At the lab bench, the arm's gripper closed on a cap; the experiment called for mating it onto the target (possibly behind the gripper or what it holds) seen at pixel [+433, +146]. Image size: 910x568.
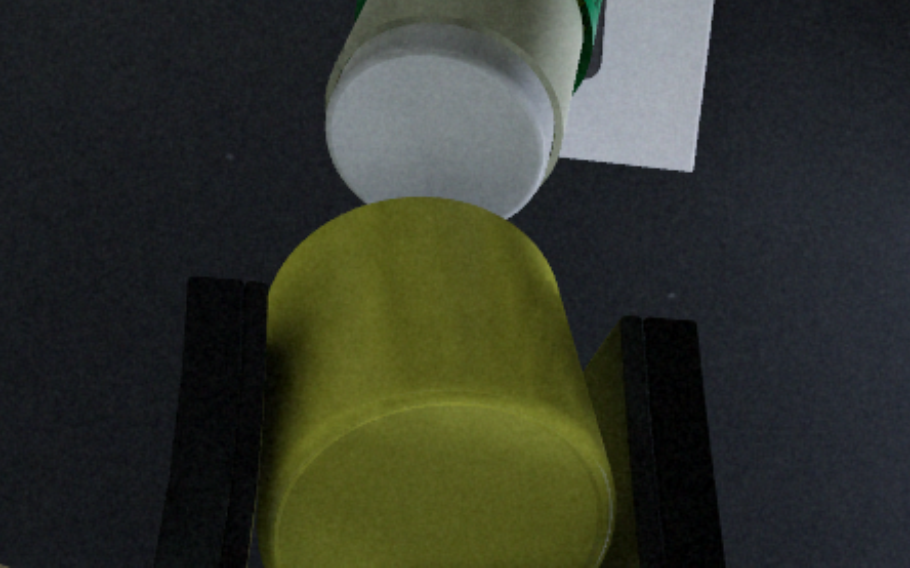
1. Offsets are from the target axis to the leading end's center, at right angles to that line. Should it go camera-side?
Yes.
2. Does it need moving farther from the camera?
No.
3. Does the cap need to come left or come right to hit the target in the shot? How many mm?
Left, 3.7 mm
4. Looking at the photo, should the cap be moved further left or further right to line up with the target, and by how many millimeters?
Further left, 3.7 mm
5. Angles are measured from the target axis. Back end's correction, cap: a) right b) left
b
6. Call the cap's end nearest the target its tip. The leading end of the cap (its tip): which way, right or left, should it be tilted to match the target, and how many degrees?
Right, 14°
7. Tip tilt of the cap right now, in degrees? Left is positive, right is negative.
+14°
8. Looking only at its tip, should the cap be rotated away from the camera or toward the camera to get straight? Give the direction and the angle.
Toward the camera, 11°
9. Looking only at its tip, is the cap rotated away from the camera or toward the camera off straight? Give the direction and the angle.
Away from the camera, 11°
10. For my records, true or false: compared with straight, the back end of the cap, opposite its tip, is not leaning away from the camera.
True
